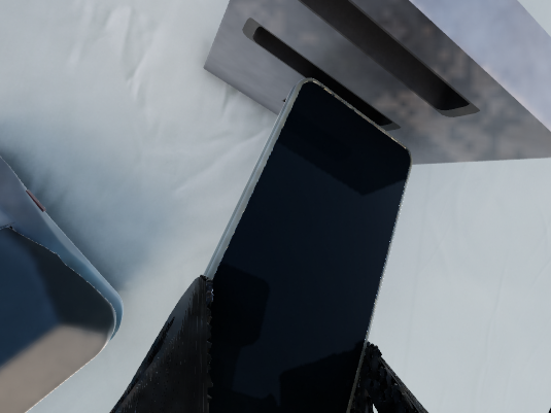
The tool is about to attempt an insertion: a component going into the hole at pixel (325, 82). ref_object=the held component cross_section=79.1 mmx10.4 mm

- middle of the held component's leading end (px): [359, 117]
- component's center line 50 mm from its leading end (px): [330, 201]
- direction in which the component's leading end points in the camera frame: [0.34, -0.85, 0.40]
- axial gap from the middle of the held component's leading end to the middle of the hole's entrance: 6.2 mm
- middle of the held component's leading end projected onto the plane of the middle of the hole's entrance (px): [364, 107]
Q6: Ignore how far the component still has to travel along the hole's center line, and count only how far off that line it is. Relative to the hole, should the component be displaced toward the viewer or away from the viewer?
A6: Toward the viewer
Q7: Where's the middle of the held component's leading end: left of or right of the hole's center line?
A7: right
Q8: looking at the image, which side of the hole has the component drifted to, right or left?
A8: right
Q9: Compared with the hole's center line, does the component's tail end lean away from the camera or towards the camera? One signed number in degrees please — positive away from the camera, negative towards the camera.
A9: -10.8
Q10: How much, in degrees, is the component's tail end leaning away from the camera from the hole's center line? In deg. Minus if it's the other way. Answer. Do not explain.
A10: -10.8
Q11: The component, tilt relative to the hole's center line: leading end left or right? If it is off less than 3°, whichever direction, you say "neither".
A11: left
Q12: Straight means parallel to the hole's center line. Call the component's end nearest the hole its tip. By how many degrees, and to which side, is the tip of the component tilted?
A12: 3.8° to the left
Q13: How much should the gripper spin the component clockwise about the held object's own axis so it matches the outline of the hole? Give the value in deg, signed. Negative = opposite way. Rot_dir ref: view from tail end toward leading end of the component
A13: -1.3
